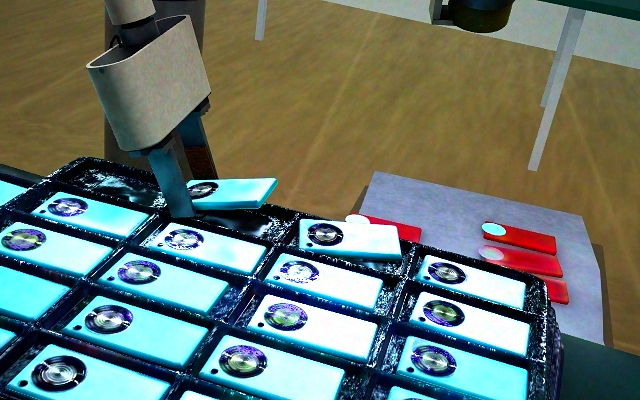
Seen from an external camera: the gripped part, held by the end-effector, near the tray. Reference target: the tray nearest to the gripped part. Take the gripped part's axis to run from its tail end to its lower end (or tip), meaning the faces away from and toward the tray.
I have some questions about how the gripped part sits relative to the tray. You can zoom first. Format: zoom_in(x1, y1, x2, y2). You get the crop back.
zoom_in(40, 30, 330, 320)
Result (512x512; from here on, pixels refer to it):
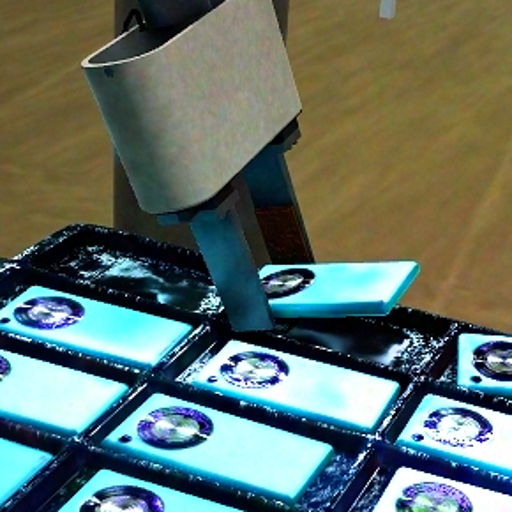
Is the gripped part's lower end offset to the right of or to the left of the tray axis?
left
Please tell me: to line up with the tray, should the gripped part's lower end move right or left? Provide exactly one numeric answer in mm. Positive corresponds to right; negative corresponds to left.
10
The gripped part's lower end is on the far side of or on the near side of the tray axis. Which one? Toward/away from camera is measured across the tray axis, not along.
near side
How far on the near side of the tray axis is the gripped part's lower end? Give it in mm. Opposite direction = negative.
5
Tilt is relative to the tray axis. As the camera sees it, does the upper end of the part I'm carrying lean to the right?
No
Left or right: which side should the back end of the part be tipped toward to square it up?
Right
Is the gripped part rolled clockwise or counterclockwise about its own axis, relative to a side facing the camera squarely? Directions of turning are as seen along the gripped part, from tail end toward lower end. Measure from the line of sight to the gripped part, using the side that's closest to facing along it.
clockwise
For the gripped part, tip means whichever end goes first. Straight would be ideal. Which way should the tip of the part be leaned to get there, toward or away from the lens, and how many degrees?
Away from the lens, 2°
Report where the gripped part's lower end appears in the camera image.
(324, 293)
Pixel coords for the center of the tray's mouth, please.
(339, 320)
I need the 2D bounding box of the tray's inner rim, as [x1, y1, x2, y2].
[217, 272, 455, 373]
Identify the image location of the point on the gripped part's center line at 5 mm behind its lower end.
(322, 286)
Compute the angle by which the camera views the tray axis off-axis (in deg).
60
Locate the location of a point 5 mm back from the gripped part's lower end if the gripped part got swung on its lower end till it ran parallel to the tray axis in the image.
(324, 286)
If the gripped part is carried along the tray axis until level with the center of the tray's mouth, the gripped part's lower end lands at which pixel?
(321, 323)
